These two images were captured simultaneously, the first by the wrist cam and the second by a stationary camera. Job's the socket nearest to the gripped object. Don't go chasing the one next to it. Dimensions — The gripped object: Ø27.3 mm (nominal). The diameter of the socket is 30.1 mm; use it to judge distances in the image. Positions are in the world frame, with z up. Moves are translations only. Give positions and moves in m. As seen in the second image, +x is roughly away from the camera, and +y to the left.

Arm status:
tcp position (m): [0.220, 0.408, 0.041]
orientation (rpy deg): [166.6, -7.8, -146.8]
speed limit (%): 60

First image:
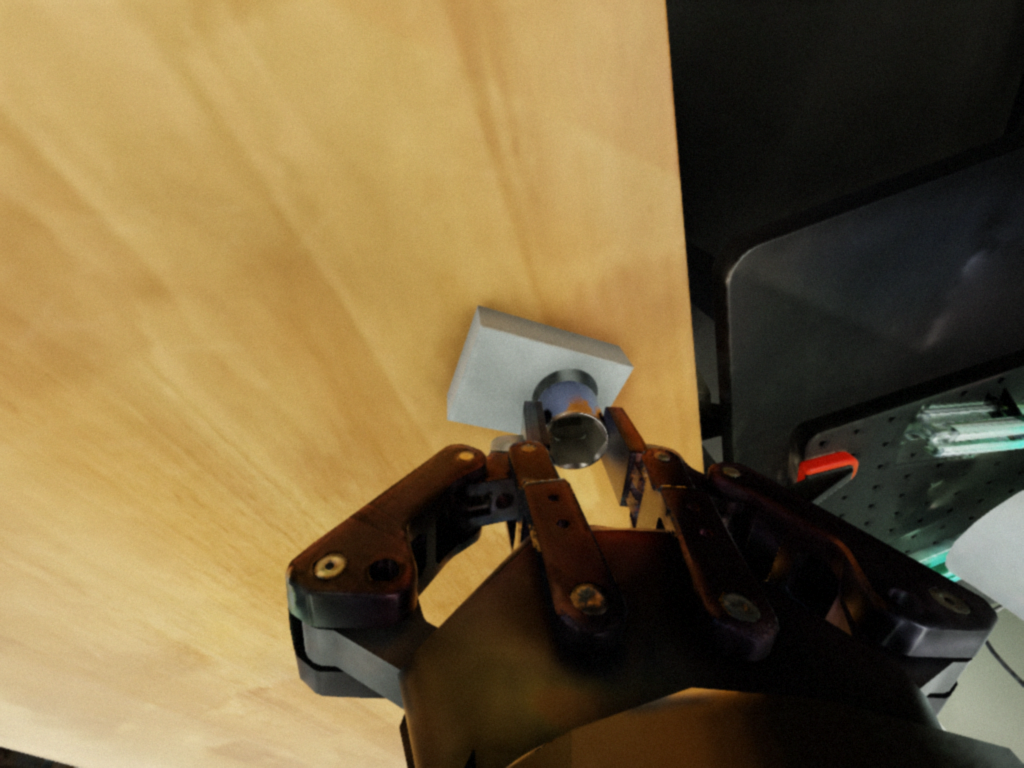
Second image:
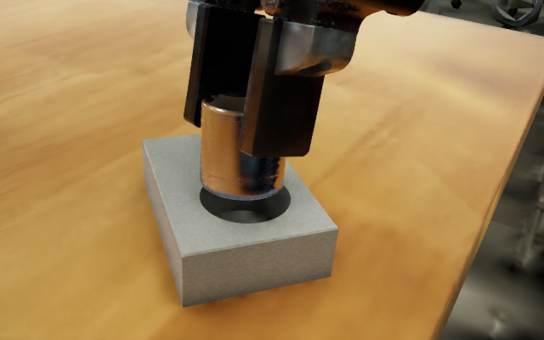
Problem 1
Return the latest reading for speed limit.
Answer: 60%
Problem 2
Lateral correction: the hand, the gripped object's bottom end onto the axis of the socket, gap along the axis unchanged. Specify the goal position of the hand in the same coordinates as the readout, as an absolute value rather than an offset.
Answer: [0.221, 0.407, 0.041]
